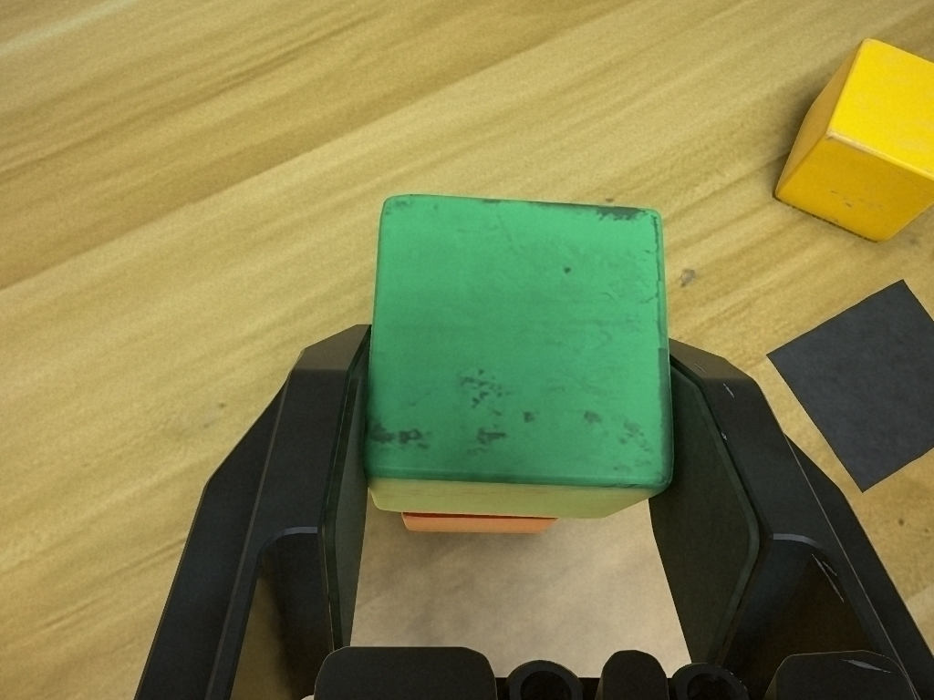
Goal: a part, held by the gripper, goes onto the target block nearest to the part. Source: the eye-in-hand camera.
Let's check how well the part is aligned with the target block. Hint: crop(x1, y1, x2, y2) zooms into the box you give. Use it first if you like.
crop(260, 210, 710, 660)
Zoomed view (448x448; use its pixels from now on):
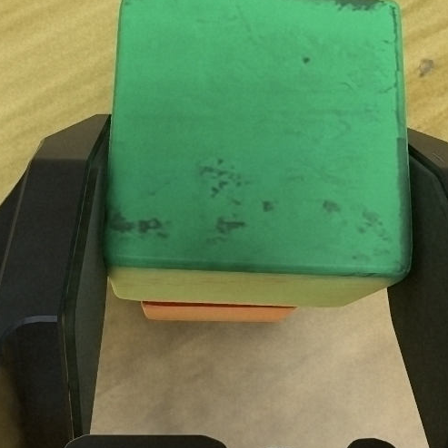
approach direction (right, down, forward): [-0.04, 0.31, 0.95]
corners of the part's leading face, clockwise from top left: (128, 84), (339, 95), (344, 309), (114, 300)

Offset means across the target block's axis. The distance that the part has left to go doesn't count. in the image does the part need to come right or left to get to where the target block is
right

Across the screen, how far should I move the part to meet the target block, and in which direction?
1.7 mm to the right

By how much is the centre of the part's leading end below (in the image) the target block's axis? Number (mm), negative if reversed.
5.9

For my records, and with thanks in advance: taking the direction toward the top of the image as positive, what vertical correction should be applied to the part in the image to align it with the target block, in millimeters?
+5.9 mm
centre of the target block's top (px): (221, 227)
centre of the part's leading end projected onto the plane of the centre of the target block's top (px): (215, 249)
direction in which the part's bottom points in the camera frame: [-0.06, 0.30, 0.95]

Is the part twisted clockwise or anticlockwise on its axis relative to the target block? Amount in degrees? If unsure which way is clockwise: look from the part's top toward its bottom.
clockwise, 1 degree

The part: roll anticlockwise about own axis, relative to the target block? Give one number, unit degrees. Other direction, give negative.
-1

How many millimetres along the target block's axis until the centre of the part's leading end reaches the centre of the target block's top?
Unclear from nearly end-on: roughly 53 to 74 mm. A side view would settle it.
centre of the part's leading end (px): (232, 193)

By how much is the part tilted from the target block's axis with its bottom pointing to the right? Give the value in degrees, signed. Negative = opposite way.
-1
